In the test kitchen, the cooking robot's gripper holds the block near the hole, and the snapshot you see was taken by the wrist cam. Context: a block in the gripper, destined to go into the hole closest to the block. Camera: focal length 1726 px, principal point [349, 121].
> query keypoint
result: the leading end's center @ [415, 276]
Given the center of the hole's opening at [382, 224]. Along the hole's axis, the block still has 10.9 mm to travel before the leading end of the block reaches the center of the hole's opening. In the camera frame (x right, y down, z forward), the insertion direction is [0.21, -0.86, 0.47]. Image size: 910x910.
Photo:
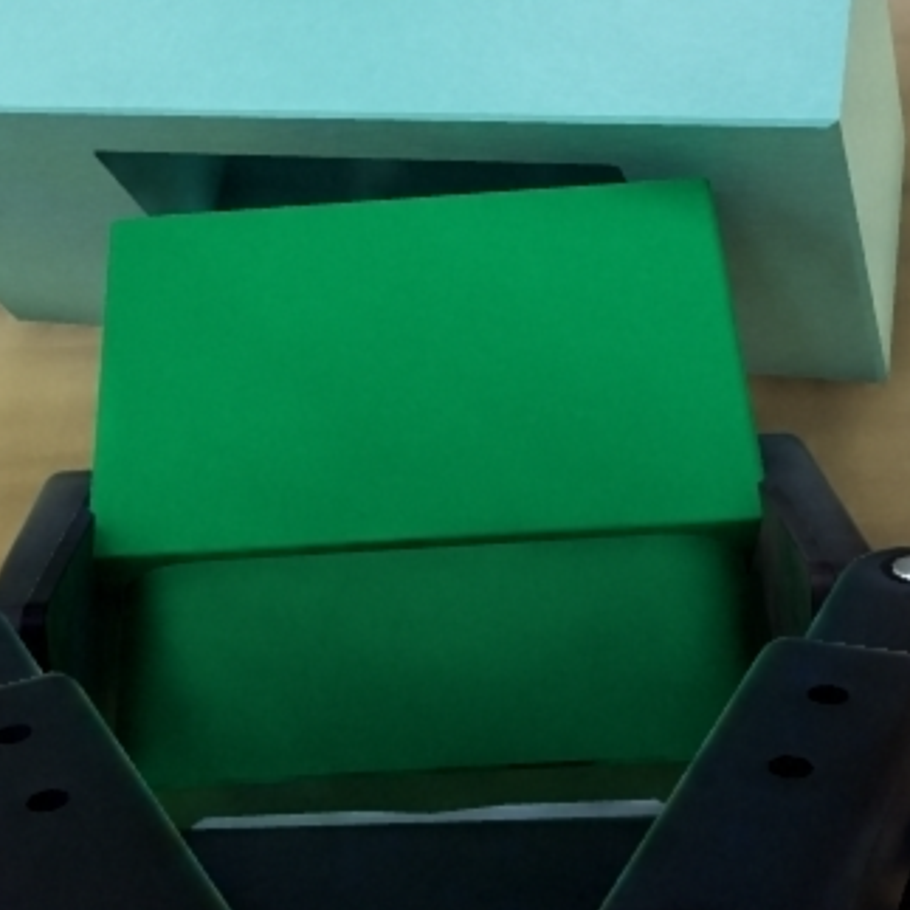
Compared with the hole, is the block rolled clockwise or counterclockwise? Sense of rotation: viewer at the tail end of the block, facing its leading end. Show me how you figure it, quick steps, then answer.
Across its leading end, its midline runs from [135, 295] to [699, 257]
Matched to the hole, that would run from [154, 328] to [696, 221]
So it's rolled about 13° clockwise
Answer: clockwise
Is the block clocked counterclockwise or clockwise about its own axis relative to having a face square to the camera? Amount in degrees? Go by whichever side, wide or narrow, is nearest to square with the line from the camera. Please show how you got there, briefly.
Across its leading end, its midline runs from [135, 295] to [699, 257]
Square to the camera, that would run from [134, 291] to [699, 261]
So it's rolled about 2° counterclockwise
Answer: 2 deg counterclockwise
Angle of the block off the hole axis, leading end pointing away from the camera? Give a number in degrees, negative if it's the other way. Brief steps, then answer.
If it were straight, the block would be seen about 67° from end-on
It's seen about 58° from end-on
Its tail end leans 67 - 58 = 9° closer to the camera, so its leading end points farther from the camera
Answer: 9
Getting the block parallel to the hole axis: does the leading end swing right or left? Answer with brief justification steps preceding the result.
Leading end at [415, 276]
50 mm back along its center line: [440, 726]
If it were straight, that would be at [317, 734]
The difference has a component of 115.3 px right
At about 10.4 px/mm, that's 115.3 / 10.4 = 11.1 mm
Its tail end leans asin(11.1 / 50) = 13° that way, so its leading end points left
Answer: right
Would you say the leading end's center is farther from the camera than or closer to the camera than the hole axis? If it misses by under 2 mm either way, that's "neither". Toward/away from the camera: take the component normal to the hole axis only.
closer
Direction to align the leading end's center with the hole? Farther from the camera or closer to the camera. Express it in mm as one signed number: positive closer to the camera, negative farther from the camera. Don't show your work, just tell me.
-12.0
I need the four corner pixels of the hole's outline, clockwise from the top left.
[90, 150], [619, 164], [673, 298], [197, 271]
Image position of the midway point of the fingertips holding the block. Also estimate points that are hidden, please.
[430, 533]
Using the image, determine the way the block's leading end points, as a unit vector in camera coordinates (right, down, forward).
[-0.02, -0.79, 0.61]
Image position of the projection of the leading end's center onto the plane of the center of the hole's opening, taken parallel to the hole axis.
[433, 191]
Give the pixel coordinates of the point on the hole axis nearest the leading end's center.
[363, 306]
